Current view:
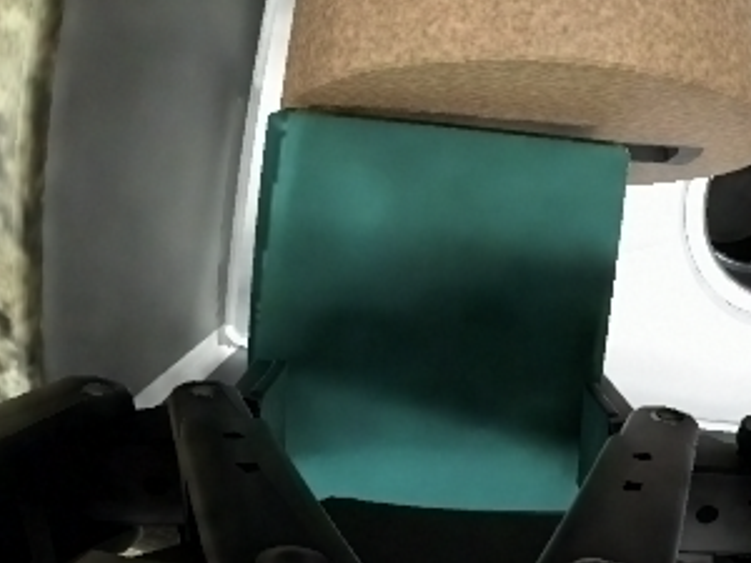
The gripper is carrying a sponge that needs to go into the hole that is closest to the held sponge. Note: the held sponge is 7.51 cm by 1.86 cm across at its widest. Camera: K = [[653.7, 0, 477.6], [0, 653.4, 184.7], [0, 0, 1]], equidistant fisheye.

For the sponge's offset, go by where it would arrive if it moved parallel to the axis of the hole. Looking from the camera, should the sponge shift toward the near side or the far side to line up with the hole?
Far side
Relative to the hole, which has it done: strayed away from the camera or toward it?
toward
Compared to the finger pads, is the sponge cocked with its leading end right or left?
right
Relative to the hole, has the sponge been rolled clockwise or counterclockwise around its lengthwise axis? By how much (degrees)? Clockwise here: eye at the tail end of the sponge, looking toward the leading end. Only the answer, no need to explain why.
clockwise, 1°
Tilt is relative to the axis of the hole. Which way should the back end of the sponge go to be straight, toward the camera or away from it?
Toward the camera, by 9°.
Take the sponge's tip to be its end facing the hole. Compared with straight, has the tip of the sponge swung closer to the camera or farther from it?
closer
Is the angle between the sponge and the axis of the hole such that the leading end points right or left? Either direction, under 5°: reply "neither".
neither
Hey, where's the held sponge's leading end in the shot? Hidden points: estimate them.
(452, 124)
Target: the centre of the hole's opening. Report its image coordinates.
(530, 146)
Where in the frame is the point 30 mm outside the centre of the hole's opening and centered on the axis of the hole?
(525, 264)
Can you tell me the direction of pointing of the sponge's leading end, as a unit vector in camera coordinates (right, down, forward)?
[0.10, -0.99, 0.01]
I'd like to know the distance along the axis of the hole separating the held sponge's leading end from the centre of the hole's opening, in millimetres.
2.9 mm
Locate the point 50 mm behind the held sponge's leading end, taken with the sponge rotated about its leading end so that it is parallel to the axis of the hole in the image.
(437, 365)
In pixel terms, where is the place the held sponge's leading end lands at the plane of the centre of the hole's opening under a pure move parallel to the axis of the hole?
(453, 110)
